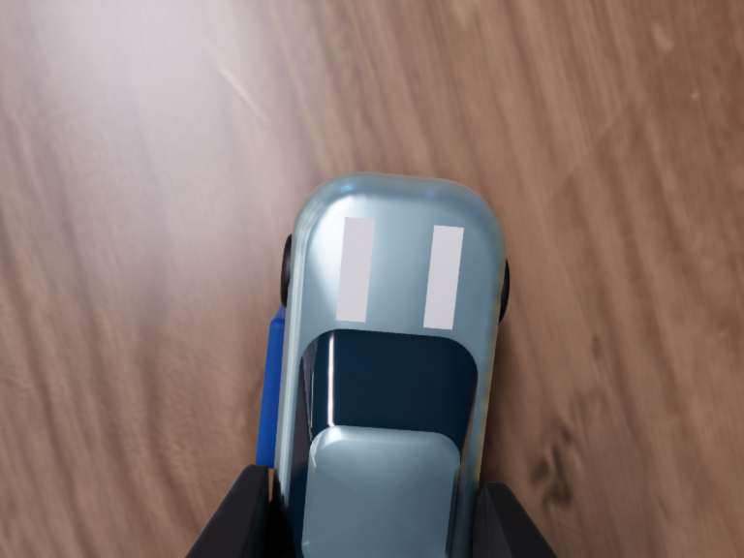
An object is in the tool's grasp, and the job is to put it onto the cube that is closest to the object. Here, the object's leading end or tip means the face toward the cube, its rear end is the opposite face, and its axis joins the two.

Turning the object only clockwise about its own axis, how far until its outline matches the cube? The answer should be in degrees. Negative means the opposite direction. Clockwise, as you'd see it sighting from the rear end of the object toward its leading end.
1
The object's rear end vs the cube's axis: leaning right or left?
Left
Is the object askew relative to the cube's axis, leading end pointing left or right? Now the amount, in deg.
Right, 3°
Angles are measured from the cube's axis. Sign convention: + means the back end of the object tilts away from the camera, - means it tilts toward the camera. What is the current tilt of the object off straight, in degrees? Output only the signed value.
+2
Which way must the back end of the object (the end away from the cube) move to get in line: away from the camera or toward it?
Toward it
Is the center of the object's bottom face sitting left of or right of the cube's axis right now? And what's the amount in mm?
Right, 6.4 mm
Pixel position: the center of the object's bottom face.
(378, 403)
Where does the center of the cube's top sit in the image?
(338, 402)
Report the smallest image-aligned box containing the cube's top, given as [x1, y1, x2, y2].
[252, 317, 424, 483]
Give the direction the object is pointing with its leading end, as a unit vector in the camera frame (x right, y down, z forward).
[-0.04, -0.14, 0.99]
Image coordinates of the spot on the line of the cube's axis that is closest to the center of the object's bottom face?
(338, 406)
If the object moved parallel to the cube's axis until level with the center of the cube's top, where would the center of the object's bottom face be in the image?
(377, 398)
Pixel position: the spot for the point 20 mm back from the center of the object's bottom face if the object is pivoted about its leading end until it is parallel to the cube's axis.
(392, 447)
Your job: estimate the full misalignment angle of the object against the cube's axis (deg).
4°
